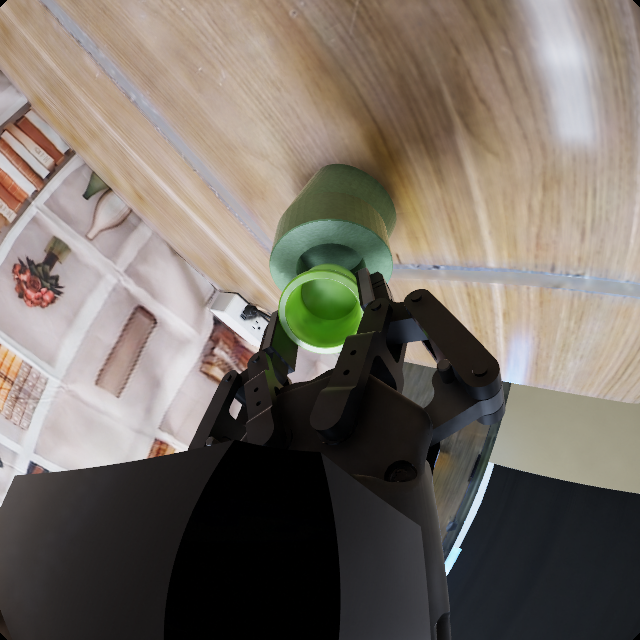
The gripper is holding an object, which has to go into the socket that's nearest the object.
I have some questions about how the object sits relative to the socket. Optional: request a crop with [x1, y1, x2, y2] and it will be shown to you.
[240, 210, 400, 370]
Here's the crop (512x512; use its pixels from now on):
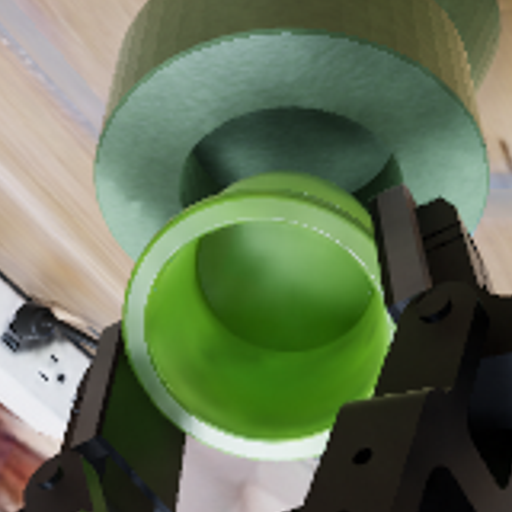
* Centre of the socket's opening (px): (291, 195)
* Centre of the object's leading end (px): (286, 264)
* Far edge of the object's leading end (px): (281, 351)
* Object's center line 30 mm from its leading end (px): (269, 324)
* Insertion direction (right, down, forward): [0.03, -0.79, 0.61]
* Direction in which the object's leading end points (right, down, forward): [0.13, -0.44, 0.89]
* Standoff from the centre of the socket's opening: 12.4 mm
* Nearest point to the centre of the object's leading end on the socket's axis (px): (290, 238)
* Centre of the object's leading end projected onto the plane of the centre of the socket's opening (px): (287, 221)
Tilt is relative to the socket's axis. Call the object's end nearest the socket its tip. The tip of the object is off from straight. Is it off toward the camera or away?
away
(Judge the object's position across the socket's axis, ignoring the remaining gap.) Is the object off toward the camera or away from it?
away
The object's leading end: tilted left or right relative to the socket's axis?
Right
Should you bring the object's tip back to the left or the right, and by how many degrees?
The left, 6°
